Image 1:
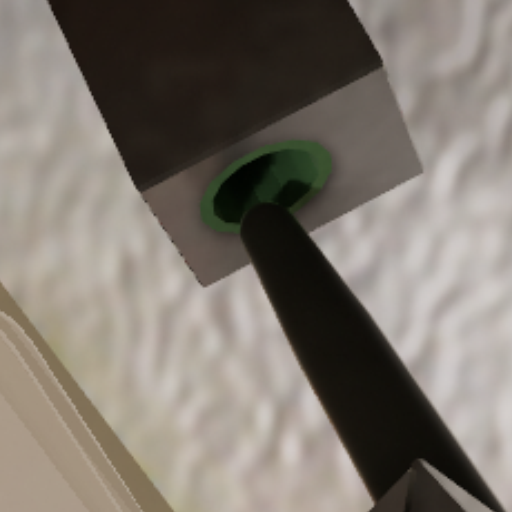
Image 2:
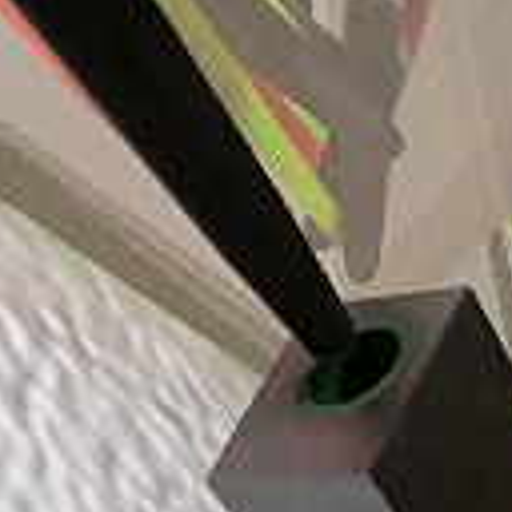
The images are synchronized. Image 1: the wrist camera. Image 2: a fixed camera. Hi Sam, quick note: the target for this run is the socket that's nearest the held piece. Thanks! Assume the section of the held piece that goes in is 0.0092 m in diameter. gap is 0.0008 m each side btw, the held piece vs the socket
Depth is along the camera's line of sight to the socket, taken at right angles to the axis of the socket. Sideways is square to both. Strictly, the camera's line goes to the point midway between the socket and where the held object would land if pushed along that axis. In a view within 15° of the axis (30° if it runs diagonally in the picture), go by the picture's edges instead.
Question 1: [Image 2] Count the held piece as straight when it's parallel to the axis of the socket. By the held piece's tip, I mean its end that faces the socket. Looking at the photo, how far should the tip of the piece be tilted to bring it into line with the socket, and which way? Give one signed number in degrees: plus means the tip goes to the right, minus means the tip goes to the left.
-3°
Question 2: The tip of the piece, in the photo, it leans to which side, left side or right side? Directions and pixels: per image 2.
right
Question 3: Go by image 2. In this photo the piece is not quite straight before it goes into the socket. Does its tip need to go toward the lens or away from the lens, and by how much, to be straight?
Toward the lens, 3°
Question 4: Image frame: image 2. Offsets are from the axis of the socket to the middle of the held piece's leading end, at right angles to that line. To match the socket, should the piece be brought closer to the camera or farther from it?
Closer
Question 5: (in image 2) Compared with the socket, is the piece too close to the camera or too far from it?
Too far
